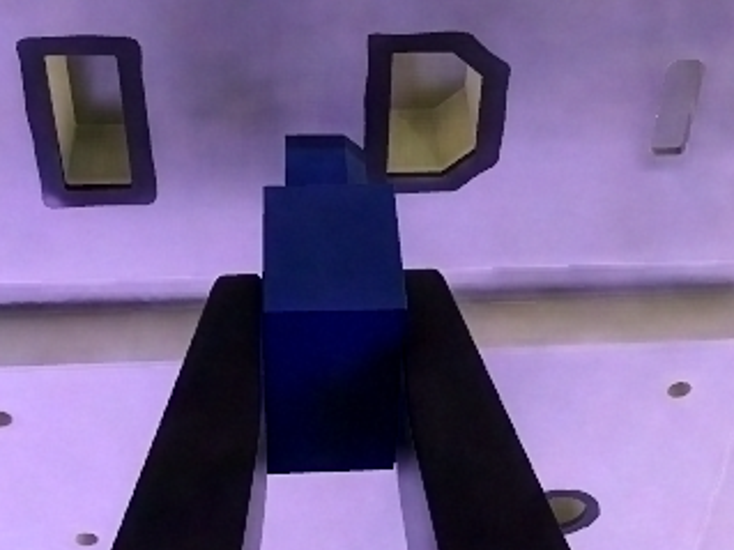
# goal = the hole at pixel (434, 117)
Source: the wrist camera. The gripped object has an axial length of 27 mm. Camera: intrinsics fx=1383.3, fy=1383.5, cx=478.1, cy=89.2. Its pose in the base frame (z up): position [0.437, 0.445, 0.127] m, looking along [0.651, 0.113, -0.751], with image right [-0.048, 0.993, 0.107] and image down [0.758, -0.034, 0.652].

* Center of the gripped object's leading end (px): [323, 197]
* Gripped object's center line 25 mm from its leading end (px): [331, 381]
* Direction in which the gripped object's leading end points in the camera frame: [-0.12, -0.59, 0.80]
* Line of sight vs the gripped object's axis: 40 deg
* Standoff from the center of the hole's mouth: 0.0117 m
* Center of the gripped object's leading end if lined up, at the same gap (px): [444, 192]
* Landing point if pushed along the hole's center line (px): [320, 121]
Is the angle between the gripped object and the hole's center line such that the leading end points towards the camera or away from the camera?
Away
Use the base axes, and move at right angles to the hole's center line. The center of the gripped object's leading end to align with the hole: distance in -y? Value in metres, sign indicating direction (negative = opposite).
-0.0125
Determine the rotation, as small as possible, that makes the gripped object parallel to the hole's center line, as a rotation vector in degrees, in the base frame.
[0, 5, 0]
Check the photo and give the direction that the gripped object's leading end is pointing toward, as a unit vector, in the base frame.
[0.08, -0.01, -1.00]
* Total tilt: 5 deg
